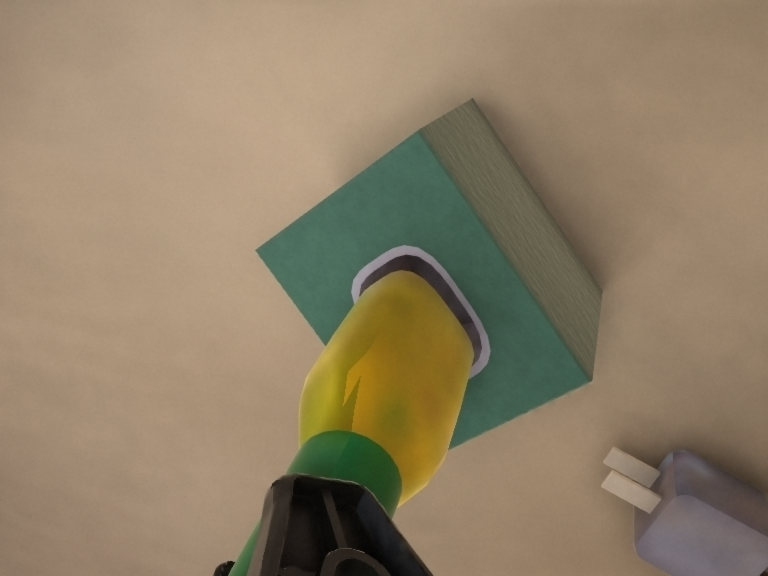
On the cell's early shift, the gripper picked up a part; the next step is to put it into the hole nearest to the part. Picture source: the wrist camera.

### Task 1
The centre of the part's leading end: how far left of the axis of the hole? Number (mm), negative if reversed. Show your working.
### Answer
Leading end at [417, 327], hole at [419, 321]
Gap along the axis ≈ 4.3 mm
Pushed straight in, it lands at [422, 320]
Its miss has a component of 2.4 px right
Scale that way ≈ 4.18 px/mm
Offset = 2.4 / 4.18 = 0.6 mm
=> -0.6
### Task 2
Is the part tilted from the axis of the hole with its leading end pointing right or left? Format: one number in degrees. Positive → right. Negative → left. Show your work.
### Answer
Leading end at [417, 327]
50 mm back along its center line: [358, 456]
If it were straight, that would be at [338, 443]
The difference has a component of 19.8 px right
At about 5.7 px/mm, that's 19.8 / 5.7 = 3.5 mm
Its back end leans asin(3.5 / 50) = 4° that way, so its leading end points left
=> -4
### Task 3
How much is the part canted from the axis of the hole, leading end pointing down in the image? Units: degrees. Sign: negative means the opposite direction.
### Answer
-2
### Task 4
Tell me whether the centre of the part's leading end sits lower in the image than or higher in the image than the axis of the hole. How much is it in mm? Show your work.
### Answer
Leading end at [417, 327], hole at [419, 321]
Gap along the axis ≈ 4.3 mm
Pushed straight in, it lands at [422, 320]
Its miss has a component of 1.6 px up in the image
Scale that way ≈ 3.94 px/mm
Offset = 1.6 / 3.94 = 0.4 mm
=> Higher, 0.4 mm
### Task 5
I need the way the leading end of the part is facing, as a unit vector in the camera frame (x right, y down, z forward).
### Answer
[0.24, -0.39, 0.89]
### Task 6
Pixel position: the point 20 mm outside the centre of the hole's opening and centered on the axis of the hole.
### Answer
[394, 358]
